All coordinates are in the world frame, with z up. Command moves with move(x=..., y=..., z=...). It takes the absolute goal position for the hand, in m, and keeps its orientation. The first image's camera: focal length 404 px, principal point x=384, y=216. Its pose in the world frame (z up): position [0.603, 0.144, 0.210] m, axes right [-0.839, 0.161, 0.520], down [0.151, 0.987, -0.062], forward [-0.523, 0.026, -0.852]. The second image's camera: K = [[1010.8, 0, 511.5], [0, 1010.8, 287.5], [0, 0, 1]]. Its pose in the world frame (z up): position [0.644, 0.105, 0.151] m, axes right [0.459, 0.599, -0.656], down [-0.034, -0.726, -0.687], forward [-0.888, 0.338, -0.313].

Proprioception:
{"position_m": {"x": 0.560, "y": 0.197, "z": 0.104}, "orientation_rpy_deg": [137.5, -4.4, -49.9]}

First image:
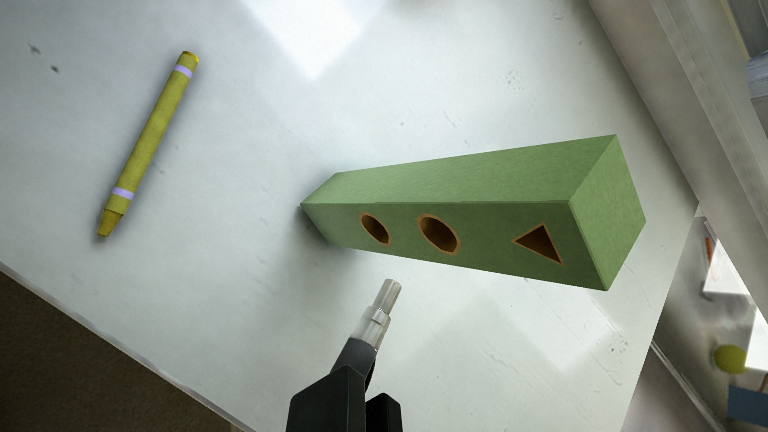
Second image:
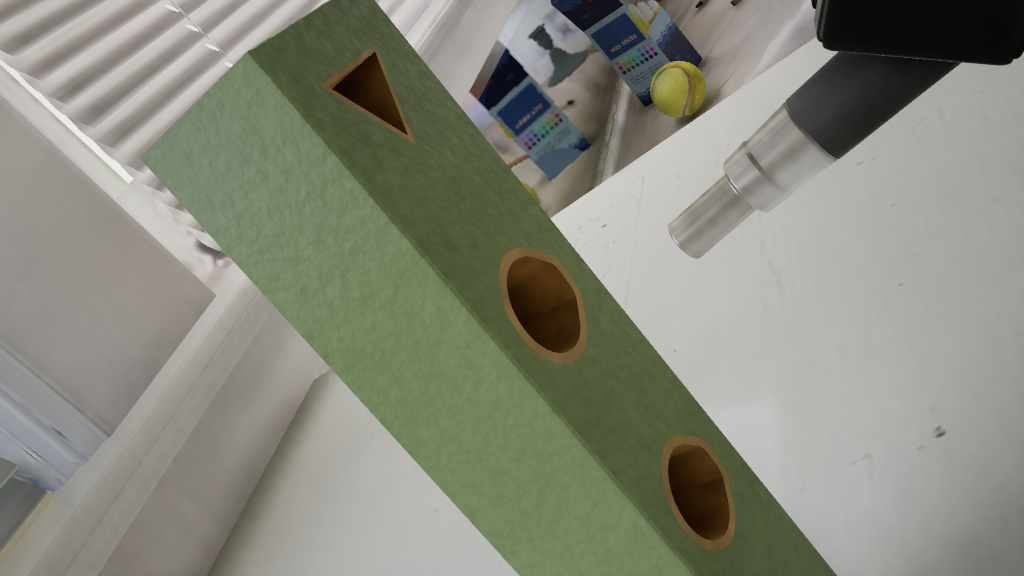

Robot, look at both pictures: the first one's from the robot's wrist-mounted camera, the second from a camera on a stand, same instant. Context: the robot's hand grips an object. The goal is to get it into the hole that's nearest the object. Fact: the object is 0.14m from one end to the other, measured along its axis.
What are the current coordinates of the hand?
{"x": 0.560, "y": 0.197, "z": 0.104}
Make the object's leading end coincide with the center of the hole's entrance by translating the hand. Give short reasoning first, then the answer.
Now at {"x": 0.560, "y": 0.197, "z": 0.104}
Move by {"x": -0.020, "y": -0.012, "z": 0.002}
x: 0.560 - 0.020 = 0.540
y: 0.197 - 0.012 = 0.185
z: 0.104 + 0.002 = 0.106
=> move(x=0.540, y=0.185, z=0.106)
